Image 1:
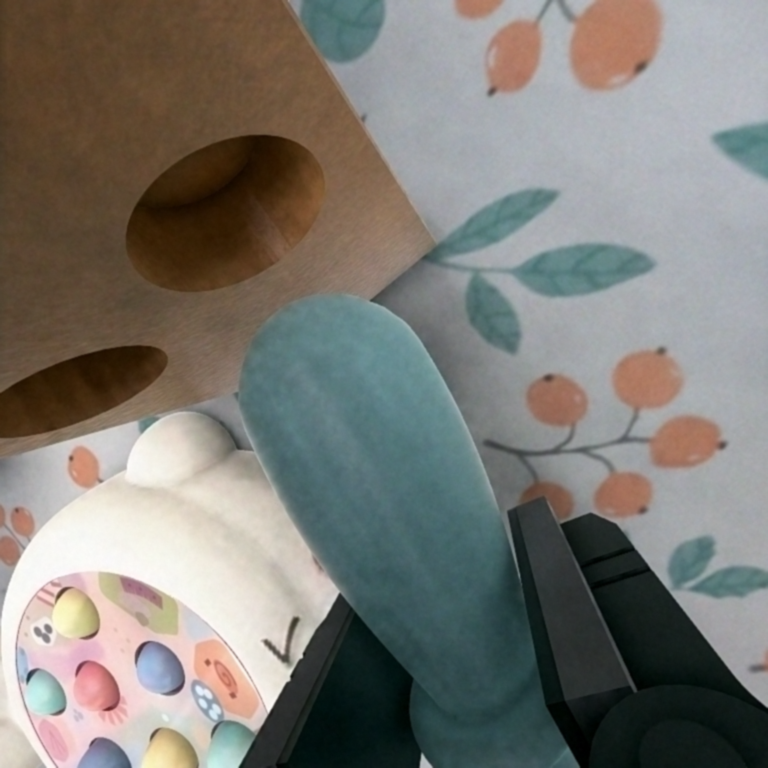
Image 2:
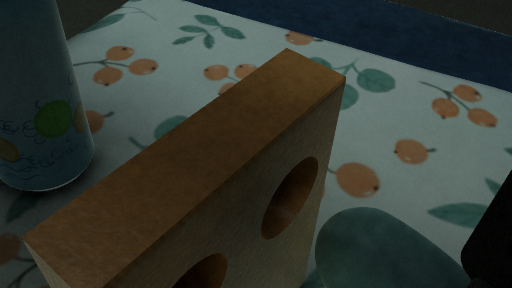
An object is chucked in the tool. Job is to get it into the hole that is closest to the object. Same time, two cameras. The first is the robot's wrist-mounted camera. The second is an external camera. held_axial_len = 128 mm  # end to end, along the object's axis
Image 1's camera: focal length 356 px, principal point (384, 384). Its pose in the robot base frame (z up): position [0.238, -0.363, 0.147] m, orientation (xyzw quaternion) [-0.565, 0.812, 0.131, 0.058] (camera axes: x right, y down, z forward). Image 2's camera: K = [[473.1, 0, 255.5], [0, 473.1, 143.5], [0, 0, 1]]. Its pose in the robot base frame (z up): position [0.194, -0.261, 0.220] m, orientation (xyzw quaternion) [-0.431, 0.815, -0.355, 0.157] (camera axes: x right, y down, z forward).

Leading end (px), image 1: (295, 306)
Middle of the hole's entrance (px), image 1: (239, 228)
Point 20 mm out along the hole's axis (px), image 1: (311, 330)
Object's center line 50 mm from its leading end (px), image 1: (440, 580)
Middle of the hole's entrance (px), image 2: (290, 198)
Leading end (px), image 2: (324, 227)
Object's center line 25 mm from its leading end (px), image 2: (388, 275)
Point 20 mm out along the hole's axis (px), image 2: (340, 231)
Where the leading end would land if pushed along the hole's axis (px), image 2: (289, 203)
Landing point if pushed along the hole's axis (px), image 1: (244, 234)
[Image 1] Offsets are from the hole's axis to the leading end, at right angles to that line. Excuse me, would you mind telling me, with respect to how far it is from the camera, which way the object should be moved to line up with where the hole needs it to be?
Nearer the camera
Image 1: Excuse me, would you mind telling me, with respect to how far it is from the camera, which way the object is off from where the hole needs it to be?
Too far from the camera
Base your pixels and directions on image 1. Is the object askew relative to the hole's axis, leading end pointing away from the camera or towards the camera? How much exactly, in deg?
Away, 0.9°
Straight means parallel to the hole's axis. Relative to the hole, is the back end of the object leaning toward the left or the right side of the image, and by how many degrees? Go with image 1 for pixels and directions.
Toward the left side, 7.0 degrees
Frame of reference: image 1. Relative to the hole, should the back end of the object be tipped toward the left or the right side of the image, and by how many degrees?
Toward the right side, 7.0 degrees
